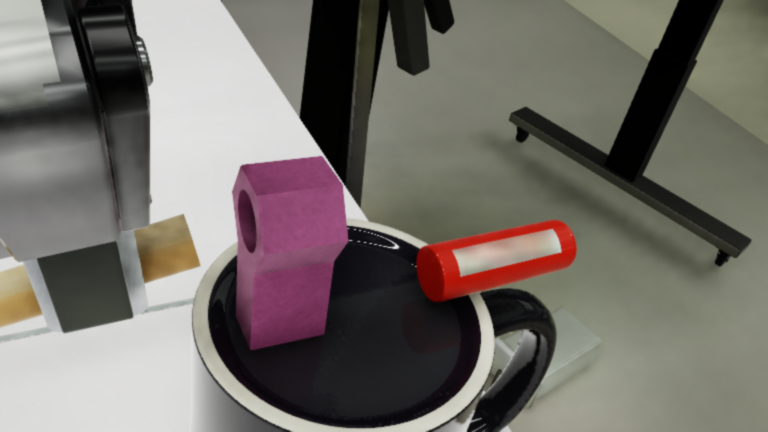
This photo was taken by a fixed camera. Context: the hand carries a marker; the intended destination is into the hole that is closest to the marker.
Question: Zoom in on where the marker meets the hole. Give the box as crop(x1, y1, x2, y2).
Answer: crop(0, 10, 410, 420)
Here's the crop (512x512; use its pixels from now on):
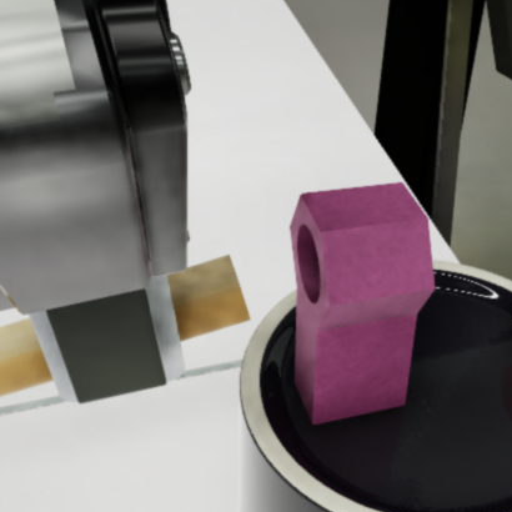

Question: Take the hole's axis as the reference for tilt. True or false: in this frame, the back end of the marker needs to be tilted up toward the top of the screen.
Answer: True

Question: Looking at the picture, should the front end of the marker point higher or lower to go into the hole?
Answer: lower

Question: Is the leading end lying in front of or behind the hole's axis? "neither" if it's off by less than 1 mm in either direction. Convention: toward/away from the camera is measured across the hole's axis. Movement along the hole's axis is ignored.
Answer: behind

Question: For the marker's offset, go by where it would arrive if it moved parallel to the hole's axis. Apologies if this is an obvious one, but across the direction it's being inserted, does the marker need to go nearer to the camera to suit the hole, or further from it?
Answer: nearer

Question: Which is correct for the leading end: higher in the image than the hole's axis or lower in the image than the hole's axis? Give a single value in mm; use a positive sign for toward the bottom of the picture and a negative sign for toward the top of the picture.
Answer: 2.5

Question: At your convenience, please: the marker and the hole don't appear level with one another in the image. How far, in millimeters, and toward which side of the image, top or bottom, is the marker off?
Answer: Toward the bottom, 2.5 mm

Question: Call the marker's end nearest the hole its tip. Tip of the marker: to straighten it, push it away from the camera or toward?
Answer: Away

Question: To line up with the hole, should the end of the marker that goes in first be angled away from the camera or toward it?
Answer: away
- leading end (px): (239, 287)
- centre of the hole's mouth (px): (308, 263)
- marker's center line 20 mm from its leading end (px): (132, 320)
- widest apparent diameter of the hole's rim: 80 px
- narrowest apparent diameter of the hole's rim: 20 px
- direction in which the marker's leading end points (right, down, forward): [0.91, -0.30, 0.27]
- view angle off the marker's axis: 89°
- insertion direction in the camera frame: [0.90, -0.14, 0.42]
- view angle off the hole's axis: 76°
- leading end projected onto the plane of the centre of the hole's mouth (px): (299, 278)
